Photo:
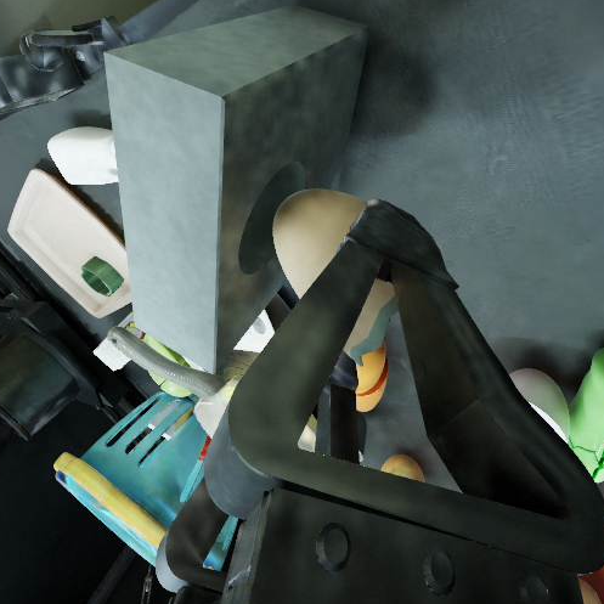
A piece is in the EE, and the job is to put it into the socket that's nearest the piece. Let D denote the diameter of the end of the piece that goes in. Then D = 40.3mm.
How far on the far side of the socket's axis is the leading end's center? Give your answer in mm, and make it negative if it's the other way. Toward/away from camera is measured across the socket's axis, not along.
-4.9
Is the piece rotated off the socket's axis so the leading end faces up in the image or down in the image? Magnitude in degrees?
15° up
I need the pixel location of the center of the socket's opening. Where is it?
(275, 217)
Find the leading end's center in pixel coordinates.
(283, 203)
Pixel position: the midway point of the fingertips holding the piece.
(360, 250)
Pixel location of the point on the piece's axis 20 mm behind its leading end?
(327, 240)
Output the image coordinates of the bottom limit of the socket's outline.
(248, 274)
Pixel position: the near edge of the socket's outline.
(252, 208)
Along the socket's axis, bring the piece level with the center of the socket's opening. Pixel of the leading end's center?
(277, 201)
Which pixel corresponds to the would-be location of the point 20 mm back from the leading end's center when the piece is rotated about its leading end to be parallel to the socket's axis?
(334, 226)
